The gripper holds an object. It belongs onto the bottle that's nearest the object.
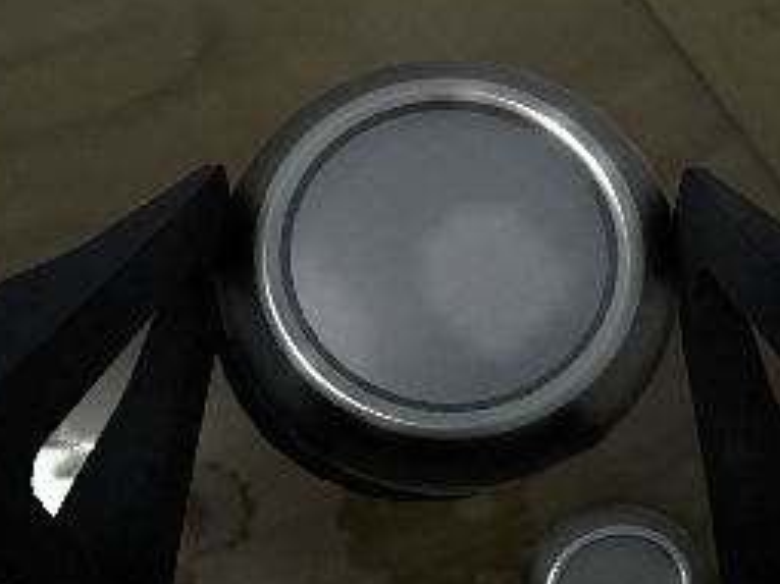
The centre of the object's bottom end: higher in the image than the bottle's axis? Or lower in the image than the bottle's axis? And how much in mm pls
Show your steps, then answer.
Lower end at (449, 271), bottle at (417, 297)
Gap along the axis ≈ 1.0 mm
Pushed straight on, it lands at (448, 273)
Its miss has a component of 25.3 px up in the image
Scale that way ≈ 6.66 px/mm
Offset = 25.3 / 6.66 = 3.8 mm
Answer: 3.8 mm higher
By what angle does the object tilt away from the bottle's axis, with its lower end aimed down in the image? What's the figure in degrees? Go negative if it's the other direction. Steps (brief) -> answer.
Lower end at (449, 271)
10 mm back along its center line: (449, 252)
If it were straight, that would be at (450, 253)
The difference has a component of 0.3 px up in the image
At about 7.21 px/mm, that's 0.3 / 7.21 = 0.0 mm
Its top leans asin(0.0 / 10) = 0° that way
Answer: 0
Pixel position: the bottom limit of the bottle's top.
(410, 505)
